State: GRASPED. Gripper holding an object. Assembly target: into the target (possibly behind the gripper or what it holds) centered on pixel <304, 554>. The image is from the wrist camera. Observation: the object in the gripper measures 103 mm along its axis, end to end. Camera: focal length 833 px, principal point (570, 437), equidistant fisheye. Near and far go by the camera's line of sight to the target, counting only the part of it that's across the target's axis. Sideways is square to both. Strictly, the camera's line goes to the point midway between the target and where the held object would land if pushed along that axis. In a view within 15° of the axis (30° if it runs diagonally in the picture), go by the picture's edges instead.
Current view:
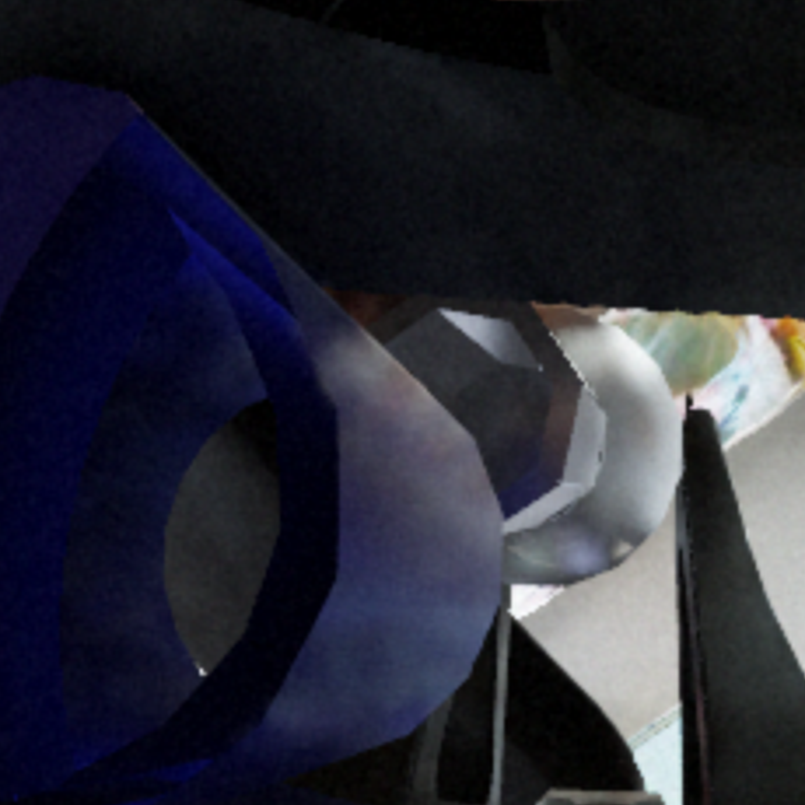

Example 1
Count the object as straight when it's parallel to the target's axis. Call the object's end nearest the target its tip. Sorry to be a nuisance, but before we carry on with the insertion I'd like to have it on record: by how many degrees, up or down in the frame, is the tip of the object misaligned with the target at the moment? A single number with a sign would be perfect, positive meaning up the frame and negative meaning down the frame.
-7.7°

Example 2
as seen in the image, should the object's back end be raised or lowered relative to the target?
it should be lowered.

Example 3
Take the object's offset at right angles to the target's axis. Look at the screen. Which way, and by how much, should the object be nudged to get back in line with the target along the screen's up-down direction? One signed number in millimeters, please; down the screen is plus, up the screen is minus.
+9 mm

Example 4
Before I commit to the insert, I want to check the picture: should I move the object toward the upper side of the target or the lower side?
Move it toward the lower side in the picture.

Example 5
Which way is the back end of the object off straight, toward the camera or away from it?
Away from the camera, by 4.0°.
